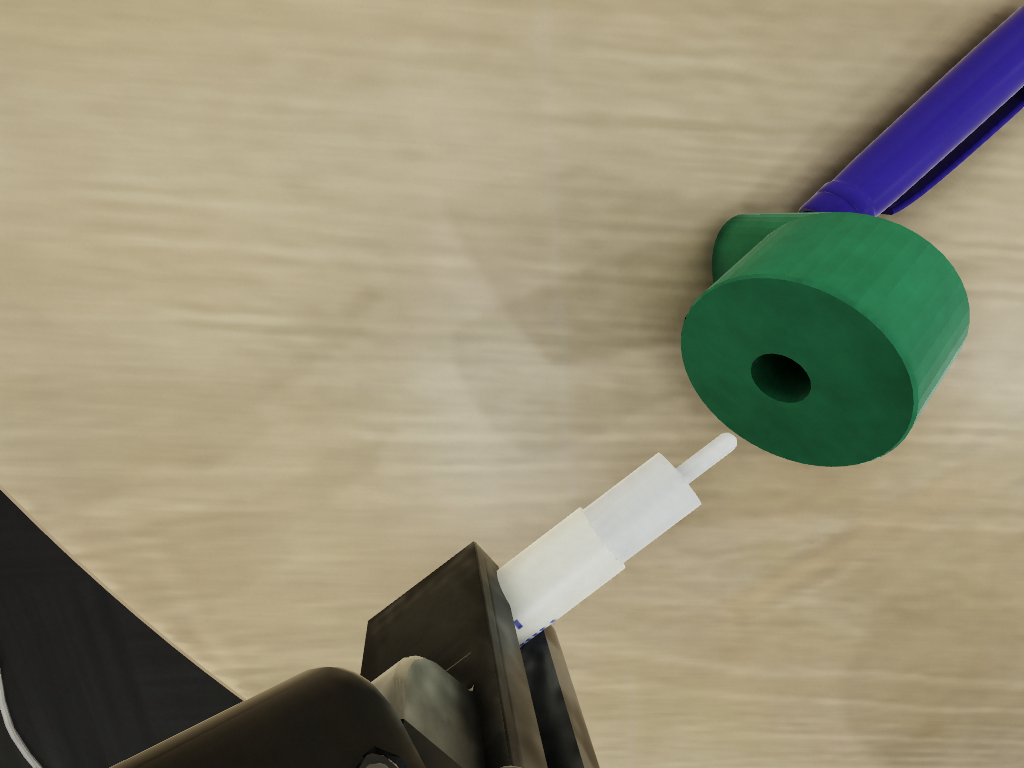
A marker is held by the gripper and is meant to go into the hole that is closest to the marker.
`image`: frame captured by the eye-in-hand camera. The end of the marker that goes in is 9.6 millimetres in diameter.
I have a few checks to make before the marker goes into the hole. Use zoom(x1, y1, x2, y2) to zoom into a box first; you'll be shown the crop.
zoom(550, 250, 890, 590)
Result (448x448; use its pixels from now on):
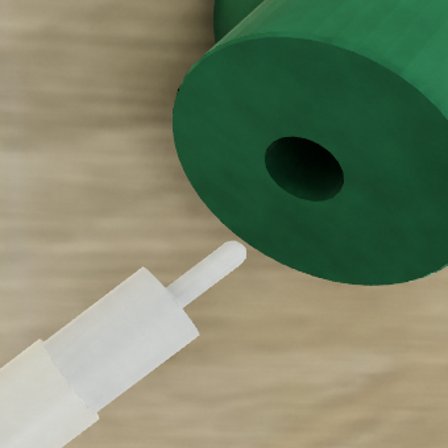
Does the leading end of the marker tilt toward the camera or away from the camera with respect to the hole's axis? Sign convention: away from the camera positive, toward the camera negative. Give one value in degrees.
-25
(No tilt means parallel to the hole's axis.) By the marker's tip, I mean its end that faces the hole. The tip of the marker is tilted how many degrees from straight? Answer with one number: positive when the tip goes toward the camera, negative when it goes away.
+25°
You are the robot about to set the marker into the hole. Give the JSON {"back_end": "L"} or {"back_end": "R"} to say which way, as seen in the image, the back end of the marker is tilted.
{"back_end": "L"}
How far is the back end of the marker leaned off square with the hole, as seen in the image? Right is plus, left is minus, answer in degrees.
-11°
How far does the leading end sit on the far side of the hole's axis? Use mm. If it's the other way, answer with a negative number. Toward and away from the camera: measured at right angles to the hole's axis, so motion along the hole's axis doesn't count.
-4
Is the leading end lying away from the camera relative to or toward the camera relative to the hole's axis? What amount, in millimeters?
4 mm toward
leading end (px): (243, 245)
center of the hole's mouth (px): (302, 169)
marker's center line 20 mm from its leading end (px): (103, 351)
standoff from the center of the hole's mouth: 19 mm
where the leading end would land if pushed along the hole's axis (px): (321, 153)
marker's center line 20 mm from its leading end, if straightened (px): (140, 365)
